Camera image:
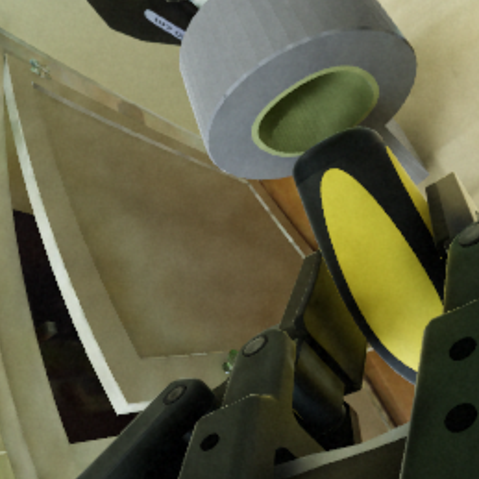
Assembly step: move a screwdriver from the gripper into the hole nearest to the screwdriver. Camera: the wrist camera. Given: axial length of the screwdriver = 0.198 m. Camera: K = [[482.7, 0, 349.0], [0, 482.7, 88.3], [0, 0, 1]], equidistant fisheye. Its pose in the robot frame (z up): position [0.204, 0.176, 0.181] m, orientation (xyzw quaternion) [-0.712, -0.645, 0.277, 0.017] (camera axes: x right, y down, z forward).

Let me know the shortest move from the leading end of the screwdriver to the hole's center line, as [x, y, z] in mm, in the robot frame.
[-1.0, 2.0, 7.4]

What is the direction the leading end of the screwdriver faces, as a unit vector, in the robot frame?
[-0.89, -0.38, 0.26]

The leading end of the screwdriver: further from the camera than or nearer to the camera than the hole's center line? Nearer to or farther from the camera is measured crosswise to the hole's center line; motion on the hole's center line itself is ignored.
Further

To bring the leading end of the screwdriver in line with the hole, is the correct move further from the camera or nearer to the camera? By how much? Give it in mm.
Nearer, 8 mm

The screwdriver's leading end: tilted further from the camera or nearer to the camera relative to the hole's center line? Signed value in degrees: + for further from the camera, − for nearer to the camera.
-15.6

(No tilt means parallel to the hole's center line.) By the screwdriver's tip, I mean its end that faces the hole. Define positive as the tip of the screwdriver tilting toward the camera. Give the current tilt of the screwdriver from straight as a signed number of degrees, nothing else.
15.6

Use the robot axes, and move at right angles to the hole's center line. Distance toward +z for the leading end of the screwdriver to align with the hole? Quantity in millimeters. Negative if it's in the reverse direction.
+7

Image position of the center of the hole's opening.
(317, 115)

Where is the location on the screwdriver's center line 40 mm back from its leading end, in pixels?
(407, 287)

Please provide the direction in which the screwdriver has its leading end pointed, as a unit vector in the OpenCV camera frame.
[-0.46, -0.84, 0.28]

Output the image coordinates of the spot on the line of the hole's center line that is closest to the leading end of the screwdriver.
(323, 125)

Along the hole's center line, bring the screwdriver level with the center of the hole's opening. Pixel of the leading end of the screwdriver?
(323, 130)
